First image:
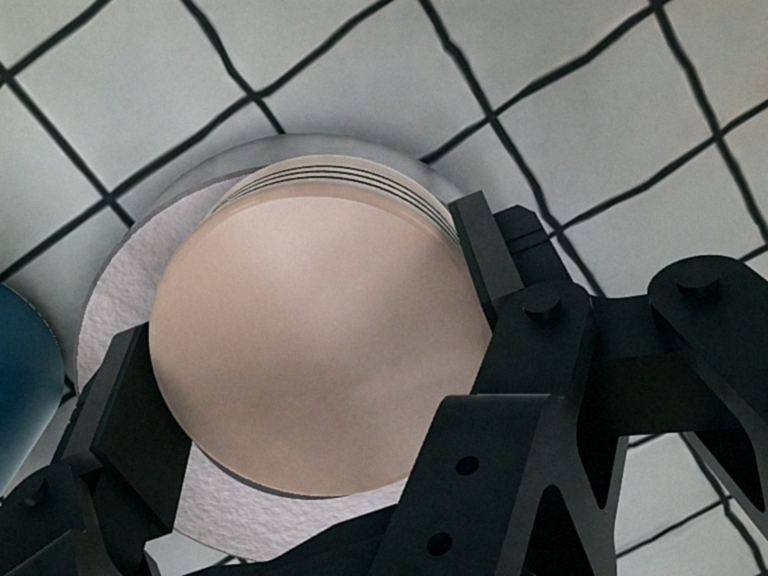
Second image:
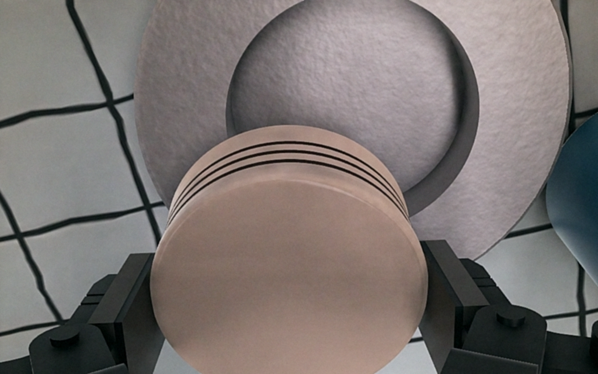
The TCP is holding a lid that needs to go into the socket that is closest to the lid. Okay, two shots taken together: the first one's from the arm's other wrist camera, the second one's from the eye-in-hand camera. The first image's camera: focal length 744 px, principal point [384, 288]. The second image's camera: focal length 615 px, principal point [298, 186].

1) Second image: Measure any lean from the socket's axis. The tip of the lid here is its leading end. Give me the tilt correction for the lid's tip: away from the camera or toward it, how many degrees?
Away from the camera, 4°
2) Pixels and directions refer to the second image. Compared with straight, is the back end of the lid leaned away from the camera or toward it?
Away from the camera
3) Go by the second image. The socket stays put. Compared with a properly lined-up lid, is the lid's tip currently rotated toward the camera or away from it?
The tip is rotated 4° toward the camera.
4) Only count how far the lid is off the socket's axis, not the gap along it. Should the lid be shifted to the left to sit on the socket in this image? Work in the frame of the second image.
No
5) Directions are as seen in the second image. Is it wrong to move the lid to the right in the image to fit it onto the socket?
No
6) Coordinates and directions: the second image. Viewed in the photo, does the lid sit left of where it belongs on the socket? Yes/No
Yes
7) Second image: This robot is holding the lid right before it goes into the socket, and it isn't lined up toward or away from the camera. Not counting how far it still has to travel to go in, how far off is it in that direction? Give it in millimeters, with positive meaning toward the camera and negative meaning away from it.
-25.5 mm
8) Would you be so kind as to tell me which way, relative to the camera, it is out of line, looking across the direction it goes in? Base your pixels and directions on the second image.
Away from the camera
